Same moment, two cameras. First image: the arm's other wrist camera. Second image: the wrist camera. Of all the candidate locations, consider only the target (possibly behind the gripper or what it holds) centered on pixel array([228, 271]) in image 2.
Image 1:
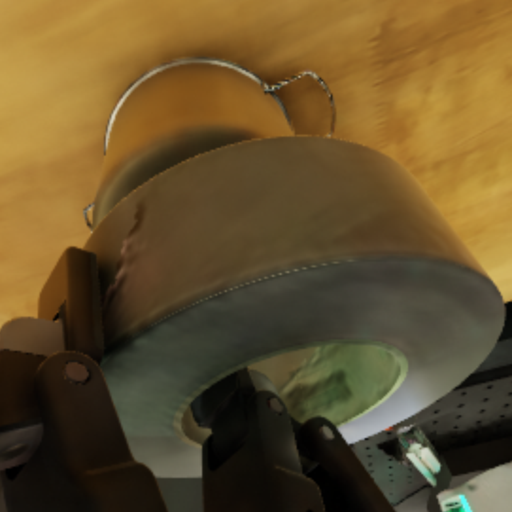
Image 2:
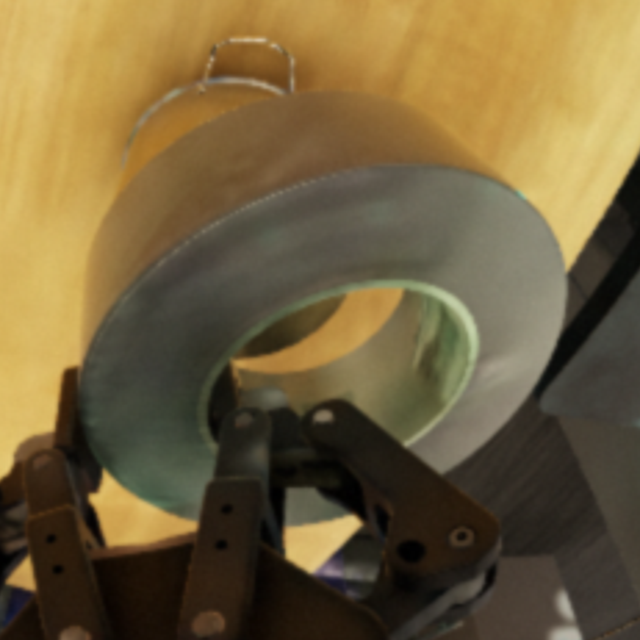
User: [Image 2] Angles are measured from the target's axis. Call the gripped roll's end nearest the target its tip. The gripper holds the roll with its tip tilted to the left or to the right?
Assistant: The tip is tilted to the left.
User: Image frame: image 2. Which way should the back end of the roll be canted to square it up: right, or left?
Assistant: It should be canted left.
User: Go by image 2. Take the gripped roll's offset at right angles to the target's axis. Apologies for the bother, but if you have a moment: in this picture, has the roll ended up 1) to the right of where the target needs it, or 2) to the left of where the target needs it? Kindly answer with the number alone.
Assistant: 1
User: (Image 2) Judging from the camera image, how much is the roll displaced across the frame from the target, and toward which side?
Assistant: 23.9 mm toward the right
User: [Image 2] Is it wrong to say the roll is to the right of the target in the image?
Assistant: No
